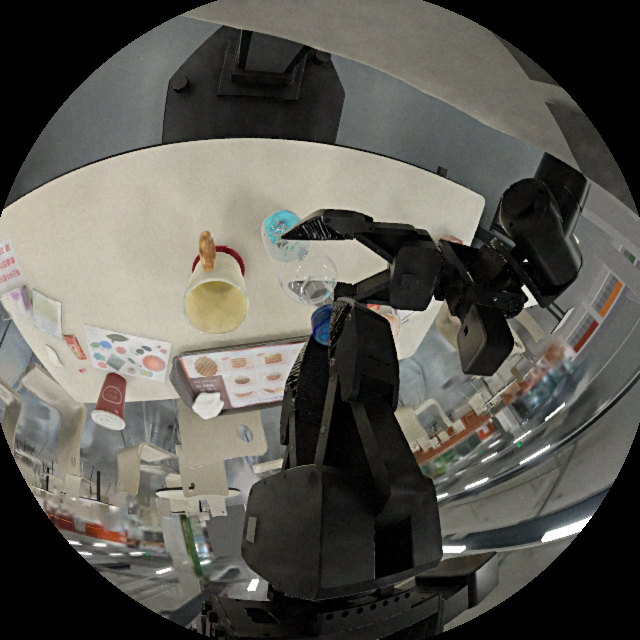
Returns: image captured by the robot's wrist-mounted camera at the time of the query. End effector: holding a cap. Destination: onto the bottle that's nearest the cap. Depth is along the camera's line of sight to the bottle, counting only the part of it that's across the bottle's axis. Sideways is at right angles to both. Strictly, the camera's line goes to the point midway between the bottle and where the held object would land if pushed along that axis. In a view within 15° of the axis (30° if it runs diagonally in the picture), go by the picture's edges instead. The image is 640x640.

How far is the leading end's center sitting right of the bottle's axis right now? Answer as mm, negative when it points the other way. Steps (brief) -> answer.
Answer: Leading end at [329, 318], bottle at [321, 298]
Gap along the axis ≈ 29.1 mm
Pushed straight on, it lands at [318, 297]
Its miss has a component of 2.4 px left
Scale that way ≈ 1.12 px/mm
Offset = 2.4 / 1.12 = 2.1 mm
Answer: -2.1

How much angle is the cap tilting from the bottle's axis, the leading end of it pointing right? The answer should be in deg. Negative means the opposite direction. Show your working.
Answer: Leading end at [329, 318]
10 mm back along its center line: [331, 327]
If it were straight, that would be at [334, 326]
The difference has a component of 2.8 px left
At about 1.3 px/mm, that's 2.8 / 1.3 = 2.2 mm
Its back end leans asin(2.2 / 10) = 13° that way, so its leading end points right
Answer: 13

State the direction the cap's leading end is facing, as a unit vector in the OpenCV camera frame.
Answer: [-0.11, -0.70, 0.71]

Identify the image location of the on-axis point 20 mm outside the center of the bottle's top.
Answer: [329, 312]

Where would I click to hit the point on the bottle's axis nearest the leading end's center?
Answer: [333, 319]
